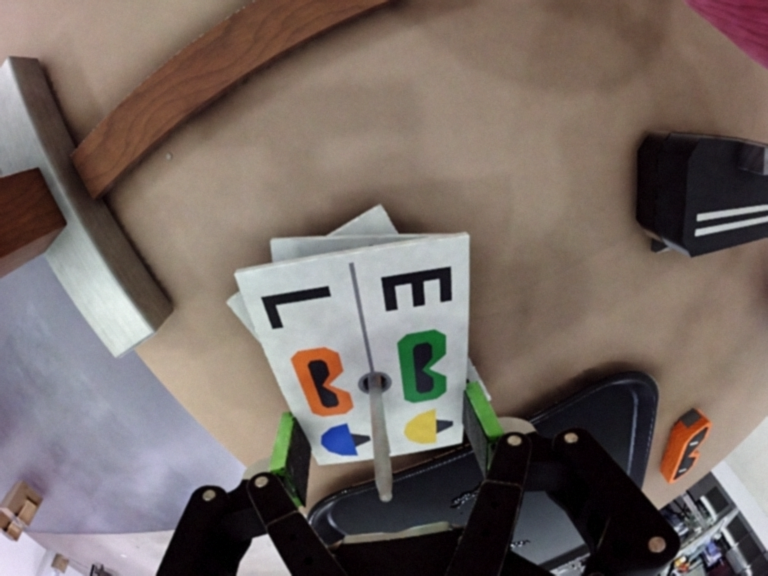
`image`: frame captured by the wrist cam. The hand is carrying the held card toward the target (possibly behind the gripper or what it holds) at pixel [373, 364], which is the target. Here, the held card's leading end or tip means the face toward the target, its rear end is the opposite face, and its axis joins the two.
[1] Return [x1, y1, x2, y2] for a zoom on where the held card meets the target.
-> [130, 80, 540, 490]
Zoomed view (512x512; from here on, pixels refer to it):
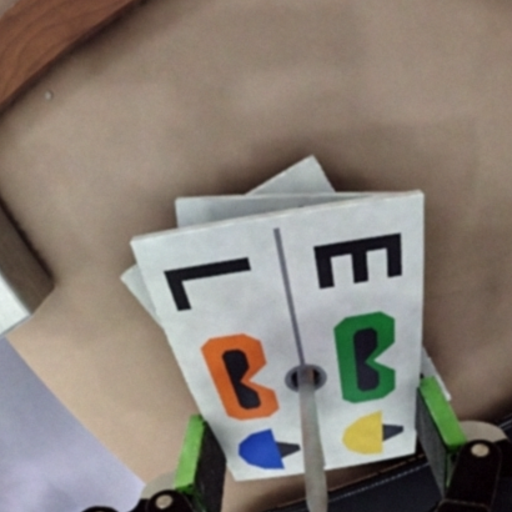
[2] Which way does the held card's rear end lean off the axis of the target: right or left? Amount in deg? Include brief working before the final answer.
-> Leading end at (304, 371)
10 mm back along its center line: (307, 395)
If it were straight, that would be at (306, 392)
The difference has a component of 0.8 px right
At about 3.43 px/mm, that's 0.8 / 3.43 = 0.2 mm
Its rear end leans asin(0.2 / 10) = 1° that way, so its leading end points left
So: Right, 1°
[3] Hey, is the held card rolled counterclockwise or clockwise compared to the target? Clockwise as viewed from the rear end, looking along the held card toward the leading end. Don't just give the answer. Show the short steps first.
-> Across its leading end, its midline runs from (193, 386) to (418, 351)
Matched to the target, that would run from (189, 376) to (416, 362)
So it's rolled about 8° counterclockwise
So: Counterclockwise
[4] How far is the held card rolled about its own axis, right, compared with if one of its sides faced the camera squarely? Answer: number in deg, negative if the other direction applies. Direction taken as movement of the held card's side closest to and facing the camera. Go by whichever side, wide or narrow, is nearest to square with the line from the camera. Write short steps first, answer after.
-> Across its leading end, its midline runs from (193, 386) to (418, 351)
Square to the camera, that would run from (191, 382) to (417, 355)
So it's rolled about 3° left
So: -3
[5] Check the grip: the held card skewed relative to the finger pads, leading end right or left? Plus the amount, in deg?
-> Unclear from this view: somewhere between 21° left and 8° right. A closer look or another angle would help.
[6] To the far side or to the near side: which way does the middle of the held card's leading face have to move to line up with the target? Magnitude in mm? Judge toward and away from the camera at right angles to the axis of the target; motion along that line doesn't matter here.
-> Far side, 2.9 mm
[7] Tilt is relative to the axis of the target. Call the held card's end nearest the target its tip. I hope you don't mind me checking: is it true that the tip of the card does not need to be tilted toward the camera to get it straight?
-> Yes
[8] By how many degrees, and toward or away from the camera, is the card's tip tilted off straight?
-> 7 degrees, toward the camera.
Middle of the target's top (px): (303, 355)
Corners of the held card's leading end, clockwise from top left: (132, 236), (419, 189), (412, 446), (235, 474)
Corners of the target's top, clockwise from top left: (173, 199), (426, 193), (392, 453), (217, 462)
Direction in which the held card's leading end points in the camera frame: [-0.11, -0.52, 0.85]
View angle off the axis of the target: 37°
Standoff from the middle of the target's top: 12.2 mm
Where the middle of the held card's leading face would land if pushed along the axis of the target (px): (302, 348)
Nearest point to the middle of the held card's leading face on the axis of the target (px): (305, 378)
